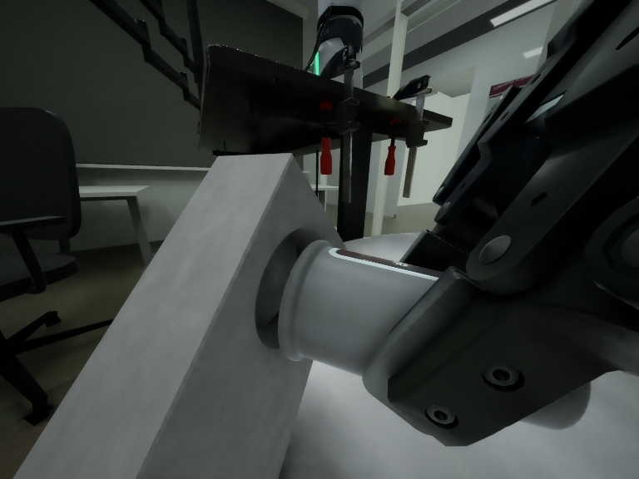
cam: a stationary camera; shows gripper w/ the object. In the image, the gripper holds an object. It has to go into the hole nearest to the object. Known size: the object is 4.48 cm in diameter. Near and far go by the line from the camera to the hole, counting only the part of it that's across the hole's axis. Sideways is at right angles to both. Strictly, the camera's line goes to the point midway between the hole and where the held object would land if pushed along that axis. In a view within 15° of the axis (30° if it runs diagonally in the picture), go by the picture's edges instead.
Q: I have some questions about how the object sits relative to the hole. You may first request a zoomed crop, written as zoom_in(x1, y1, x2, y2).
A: zoom_in(220, 170, 480, 430)
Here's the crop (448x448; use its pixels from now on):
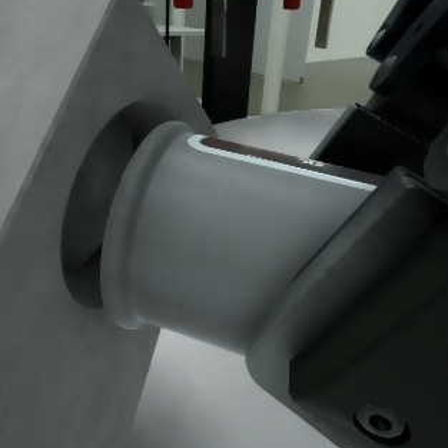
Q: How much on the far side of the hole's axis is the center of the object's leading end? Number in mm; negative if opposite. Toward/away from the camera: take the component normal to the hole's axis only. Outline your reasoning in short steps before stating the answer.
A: Leading end at [154, 215], hole at [136, 200]
Gap along the axis ≈ 3.3 mm
Pushed straight in, it lands at [141, 211]
Its miss has a component of 9.0 px to the far side
Scale that way ≈ 2.01 px/mm
Offset = 9.0 / 2.01 = 4.5 mm
Answer: 4.5
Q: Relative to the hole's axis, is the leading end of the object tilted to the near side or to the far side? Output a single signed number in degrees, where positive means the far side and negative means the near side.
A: -3
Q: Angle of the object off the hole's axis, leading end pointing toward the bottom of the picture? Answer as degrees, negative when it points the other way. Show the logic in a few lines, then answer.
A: Leading end at [154, 215]
30 mm back along its center line: [289, 256]
If it were straight, that would be at [288, 259]
The difference has a component of 2.6 px toward the top of the picture
At about 5.37 px/mm, that's 2.6 / 5.37 = 0.5 mm
Its rear end leans asin(0.5 / 30) = 1° that way, so its leading end points toward the bottom of the picture
Answer: 1
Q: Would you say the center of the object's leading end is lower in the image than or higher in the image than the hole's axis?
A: Lower
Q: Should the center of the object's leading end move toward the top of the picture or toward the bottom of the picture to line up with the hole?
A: Up
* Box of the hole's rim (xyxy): [60, 99, 180, 308]
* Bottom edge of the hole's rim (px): [101, 308]
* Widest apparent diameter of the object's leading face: 209 px
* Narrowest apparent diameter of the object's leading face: 76 px
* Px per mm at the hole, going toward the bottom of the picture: 4.6
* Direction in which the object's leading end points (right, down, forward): [-0.91, -0.16, 0.38]
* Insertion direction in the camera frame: [-0.89, -0.16, 0.43]
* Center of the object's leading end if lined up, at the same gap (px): [148, 203]
